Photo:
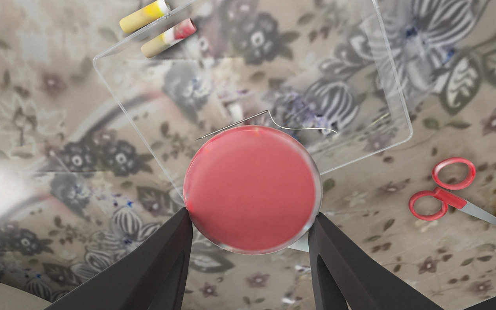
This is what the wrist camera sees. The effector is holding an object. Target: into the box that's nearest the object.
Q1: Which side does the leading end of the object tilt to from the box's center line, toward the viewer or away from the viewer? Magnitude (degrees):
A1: 7.4° away
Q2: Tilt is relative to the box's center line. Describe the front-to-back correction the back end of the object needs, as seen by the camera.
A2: Leaning away from the camera
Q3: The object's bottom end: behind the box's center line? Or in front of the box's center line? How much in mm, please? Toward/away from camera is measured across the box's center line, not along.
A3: 25.7 mm behind
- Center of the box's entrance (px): (257, 100)
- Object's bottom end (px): (252, 190)
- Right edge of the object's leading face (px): (319, 191)
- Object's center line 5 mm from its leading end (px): (252, 196)
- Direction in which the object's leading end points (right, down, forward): [0.04, -0.30, 0.95]
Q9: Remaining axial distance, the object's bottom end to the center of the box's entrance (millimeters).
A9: Hard to tell when looking along the axis: about 18 to 31 mm. A side view would settle it.
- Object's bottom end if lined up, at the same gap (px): (257, 121)
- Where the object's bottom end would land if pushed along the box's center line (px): (253, 158)
